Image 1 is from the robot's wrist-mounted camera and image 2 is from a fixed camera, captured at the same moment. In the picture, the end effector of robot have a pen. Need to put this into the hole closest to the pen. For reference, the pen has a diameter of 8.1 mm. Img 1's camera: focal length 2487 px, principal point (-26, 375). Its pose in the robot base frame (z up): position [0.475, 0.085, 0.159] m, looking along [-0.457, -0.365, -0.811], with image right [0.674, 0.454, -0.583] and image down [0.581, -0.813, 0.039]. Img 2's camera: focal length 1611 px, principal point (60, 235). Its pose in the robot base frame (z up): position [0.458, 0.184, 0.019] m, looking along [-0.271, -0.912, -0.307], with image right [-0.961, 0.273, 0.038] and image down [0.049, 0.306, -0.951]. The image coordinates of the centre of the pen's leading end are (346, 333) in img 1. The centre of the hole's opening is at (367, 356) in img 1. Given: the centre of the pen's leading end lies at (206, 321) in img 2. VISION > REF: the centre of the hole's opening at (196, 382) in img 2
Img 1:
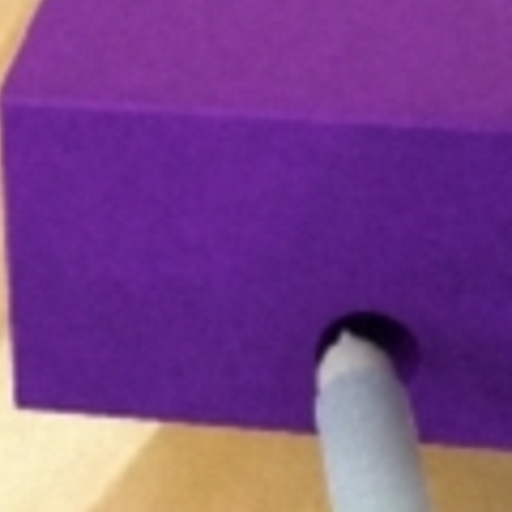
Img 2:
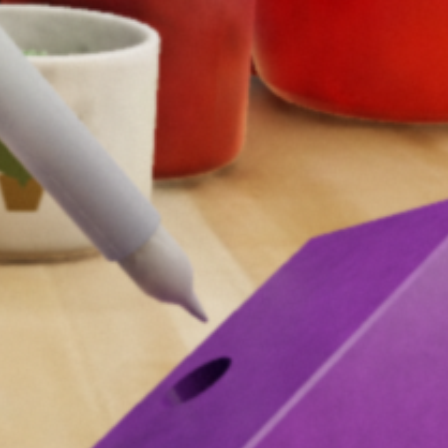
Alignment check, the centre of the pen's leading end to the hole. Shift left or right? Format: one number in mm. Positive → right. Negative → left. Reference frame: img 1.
2.3
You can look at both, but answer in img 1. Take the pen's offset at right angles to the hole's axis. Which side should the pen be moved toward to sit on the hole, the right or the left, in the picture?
right
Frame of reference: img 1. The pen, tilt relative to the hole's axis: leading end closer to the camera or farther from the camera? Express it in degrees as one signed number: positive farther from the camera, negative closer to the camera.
7
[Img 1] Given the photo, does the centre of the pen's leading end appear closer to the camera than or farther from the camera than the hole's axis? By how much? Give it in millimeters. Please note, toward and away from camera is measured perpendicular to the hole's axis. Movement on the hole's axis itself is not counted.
6.6 mm closer
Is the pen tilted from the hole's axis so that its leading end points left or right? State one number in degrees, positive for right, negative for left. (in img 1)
-10
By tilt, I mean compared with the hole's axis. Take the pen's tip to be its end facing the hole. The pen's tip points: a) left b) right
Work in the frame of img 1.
a
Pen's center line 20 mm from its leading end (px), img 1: (369, 443)
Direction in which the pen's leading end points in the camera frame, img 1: [0.03, -0.48, 0.88]
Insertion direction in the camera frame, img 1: [0.22, -0.55, 0.80]
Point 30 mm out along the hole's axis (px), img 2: (57, 178)
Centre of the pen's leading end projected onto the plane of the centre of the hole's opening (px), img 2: (237, 368)
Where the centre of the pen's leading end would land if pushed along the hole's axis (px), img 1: (353, 294)
